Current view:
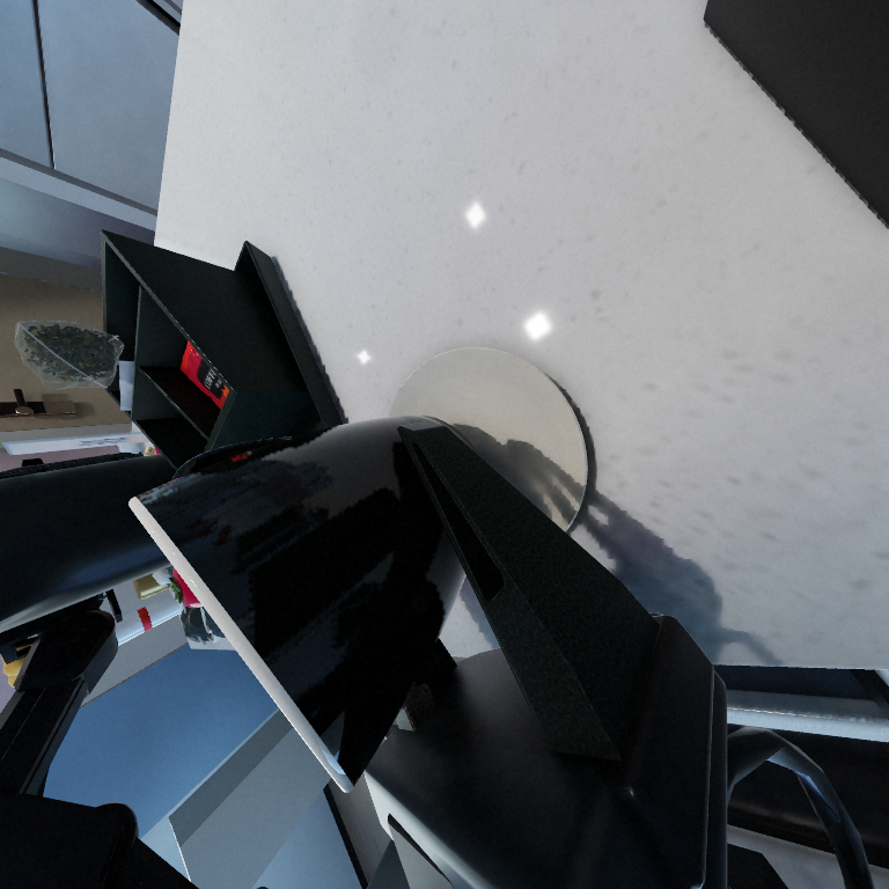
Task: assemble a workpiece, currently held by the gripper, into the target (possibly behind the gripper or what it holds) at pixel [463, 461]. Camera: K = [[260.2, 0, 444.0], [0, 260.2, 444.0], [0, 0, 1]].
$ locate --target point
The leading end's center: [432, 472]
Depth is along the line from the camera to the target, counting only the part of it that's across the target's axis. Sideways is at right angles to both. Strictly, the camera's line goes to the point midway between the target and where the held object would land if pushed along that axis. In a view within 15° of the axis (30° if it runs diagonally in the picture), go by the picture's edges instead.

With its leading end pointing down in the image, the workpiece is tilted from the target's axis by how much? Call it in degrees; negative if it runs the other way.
-11

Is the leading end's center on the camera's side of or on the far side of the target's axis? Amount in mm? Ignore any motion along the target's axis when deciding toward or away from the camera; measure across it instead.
12.2 mm to the far side

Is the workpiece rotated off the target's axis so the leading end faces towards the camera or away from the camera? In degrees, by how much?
8 degrees towards

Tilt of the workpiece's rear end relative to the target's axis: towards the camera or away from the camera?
Away
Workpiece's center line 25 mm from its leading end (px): [401, 499]
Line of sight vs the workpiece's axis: 48 degrees
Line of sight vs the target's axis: 32 degrees
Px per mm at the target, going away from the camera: 1.6
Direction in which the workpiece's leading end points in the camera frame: [0.54, -0.40, 0.74]
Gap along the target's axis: 13.0 mm
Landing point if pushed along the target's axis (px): [445, 466]
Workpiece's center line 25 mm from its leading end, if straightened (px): [401, 487]
